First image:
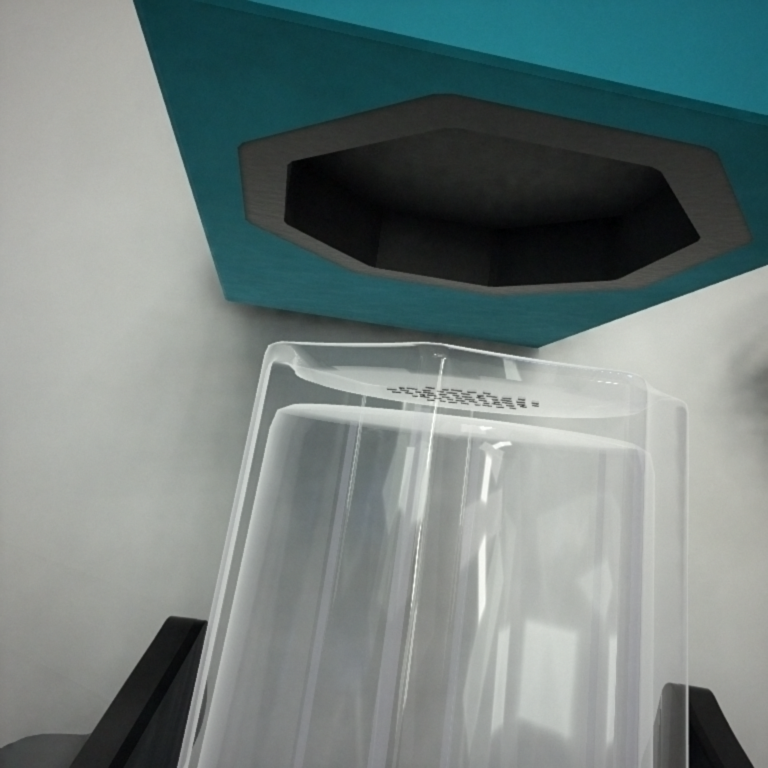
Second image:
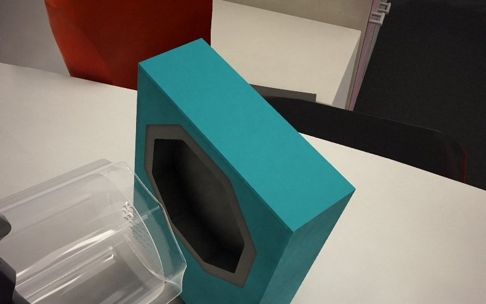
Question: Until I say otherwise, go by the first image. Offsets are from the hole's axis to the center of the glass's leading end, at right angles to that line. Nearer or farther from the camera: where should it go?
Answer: farther
